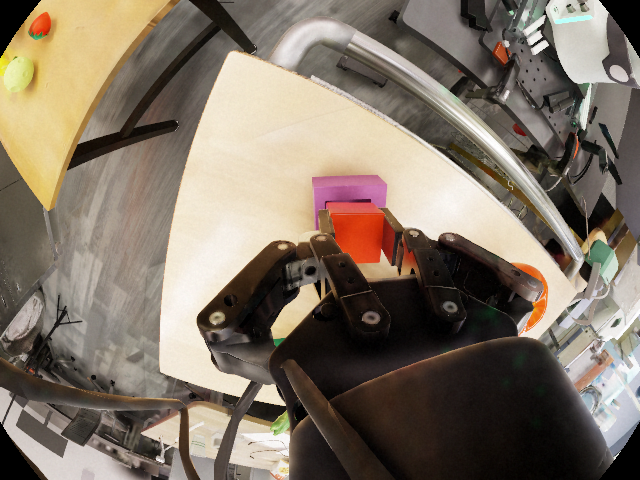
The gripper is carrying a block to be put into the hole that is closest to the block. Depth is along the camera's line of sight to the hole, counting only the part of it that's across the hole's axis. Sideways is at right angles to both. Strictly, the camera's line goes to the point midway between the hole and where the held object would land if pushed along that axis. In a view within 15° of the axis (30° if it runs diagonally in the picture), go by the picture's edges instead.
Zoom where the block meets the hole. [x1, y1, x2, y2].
[290, 160, 390, 260]
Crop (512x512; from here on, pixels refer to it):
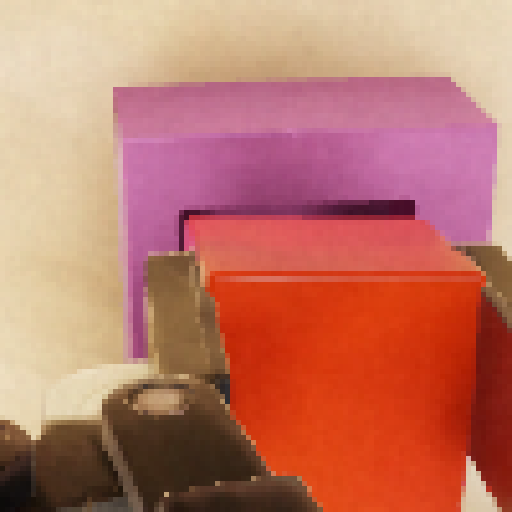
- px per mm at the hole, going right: 6.9
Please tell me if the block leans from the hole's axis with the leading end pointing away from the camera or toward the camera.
away
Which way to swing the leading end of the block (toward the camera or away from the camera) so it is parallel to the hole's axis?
toward
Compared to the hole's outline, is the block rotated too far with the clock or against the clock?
with
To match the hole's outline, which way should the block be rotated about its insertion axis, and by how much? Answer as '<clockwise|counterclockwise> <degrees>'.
counterclockwise 3
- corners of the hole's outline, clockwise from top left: (177, 209), (416, 198), (402, 406), (182, 421)
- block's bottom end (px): (303, 334)
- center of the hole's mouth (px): (296, 313)
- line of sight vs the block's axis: 21°
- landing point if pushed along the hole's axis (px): (289, 300)
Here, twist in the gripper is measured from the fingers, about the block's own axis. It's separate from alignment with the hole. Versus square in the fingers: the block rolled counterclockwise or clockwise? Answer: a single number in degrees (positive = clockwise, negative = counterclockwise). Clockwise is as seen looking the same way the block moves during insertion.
2
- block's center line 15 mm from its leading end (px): (323, 373)
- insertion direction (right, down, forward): [-0.08, -0.50, 0.86]
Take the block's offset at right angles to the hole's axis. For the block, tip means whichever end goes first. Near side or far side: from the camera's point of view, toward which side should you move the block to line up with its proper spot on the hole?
Far side
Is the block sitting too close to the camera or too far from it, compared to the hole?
Too close
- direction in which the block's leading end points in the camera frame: [-0.07, -0.38, 0.92]
